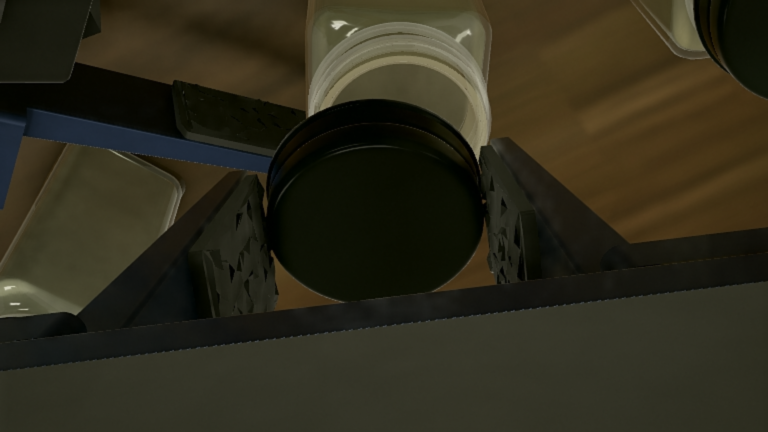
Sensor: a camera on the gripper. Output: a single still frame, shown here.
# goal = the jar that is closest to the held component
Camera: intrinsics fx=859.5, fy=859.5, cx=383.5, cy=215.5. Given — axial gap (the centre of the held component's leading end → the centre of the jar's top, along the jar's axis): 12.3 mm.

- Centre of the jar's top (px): (401, 136)
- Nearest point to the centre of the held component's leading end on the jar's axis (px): (404, 166)
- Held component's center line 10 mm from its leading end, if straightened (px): (375, 217)
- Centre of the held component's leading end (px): (374, 189)
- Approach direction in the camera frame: [-0.04, -0.55, 0.84]

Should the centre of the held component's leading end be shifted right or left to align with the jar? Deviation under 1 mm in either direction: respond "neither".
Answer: Right

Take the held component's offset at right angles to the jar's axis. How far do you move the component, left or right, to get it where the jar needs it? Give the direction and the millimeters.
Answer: 6.3 mm right
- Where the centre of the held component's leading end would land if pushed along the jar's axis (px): (372, 158)

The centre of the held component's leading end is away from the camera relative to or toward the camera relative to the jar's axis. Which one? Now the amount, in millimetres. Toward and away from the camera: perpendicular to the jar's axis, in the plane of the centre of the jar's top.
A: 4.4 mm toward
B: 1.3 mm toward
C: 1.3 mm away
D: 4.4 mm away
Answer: D

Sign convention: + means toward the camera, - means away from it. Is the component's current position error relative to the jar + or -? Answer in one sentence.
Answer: The error is -.
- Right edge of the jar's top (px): (489, 128)

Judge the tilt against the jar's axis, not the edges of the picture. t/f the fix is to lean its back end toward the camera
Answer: true

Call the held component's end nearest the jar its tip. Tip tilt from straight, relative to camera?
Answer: 6° toward the camera.
